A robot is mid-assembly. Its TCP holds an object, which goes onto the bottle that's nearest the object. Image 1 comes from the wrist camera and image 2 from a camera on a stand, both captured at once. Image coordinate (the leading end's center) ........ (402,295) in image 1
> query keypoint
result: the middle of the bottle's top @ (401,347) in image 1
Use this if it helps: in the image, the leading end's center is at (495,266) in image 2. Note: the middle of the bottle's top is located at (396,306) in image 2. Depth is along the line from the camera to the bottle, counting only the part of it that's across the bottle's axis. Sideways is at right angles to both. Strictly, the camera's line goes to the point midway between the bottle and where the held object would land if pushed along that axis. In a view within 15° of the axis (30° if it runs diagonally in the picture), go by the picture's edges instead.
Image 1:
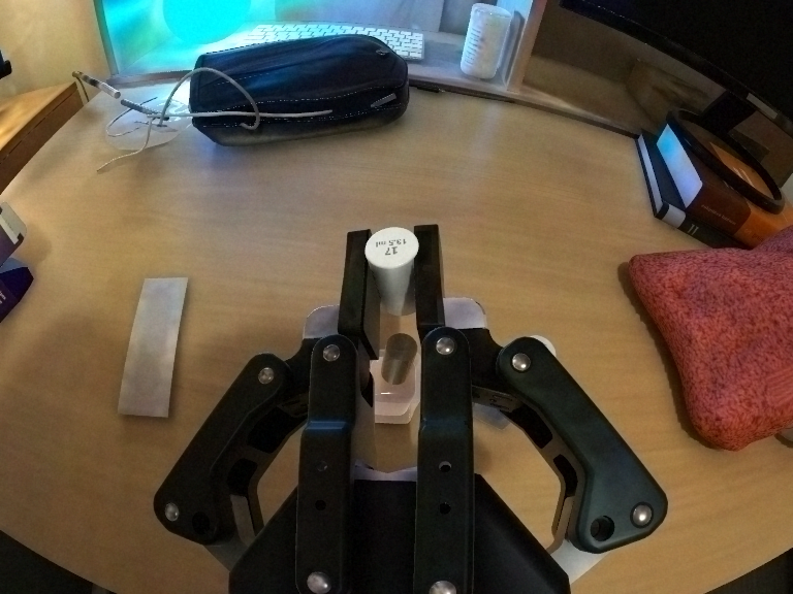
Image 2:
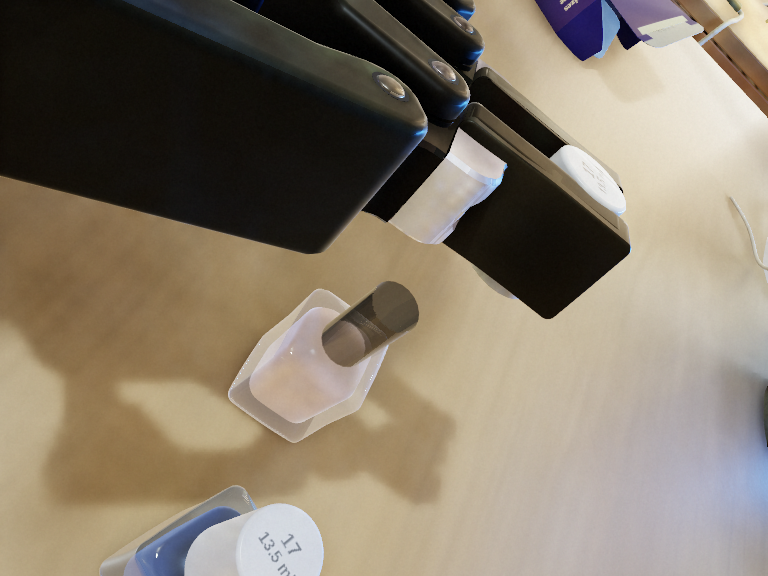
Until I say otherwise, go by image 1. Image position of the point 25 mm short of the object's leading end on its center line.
(392,251)

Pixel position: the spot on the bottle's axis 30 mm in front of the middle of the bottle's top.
(412,306)

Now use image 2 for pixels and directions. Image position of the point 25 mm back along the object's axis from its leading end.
(586,185)

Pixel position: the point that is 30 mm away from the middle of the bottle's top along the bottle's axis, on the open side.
(478,248)

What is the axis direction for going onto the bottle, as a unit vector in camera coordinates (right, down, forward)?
[-0.53, 0.40, 0.74]

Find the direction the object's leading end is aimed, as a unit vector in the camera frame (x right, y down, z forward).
[-0.58, 0.58, 0.57]

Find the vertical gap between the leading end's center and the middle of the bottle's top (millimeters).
26.7 mm

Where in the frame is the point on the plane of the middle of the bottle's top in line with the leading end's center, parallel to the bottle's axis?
(421,314)

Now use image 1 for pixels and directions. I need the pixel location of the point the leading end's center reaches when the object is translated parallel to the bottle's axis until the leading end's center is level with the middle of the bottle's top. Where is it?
(394,332)

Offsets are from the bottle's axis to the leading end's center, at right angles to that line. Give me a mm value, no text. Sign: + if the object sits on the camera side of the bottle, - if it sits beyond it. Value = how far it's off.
-5.9

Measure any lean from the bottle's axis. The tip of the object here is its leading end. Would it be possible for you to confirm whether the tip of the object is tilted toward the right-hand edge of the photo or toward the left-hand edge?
It is tilted toward the right-hand edge.

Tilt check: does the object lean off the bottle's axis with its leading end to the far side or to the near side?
Far side
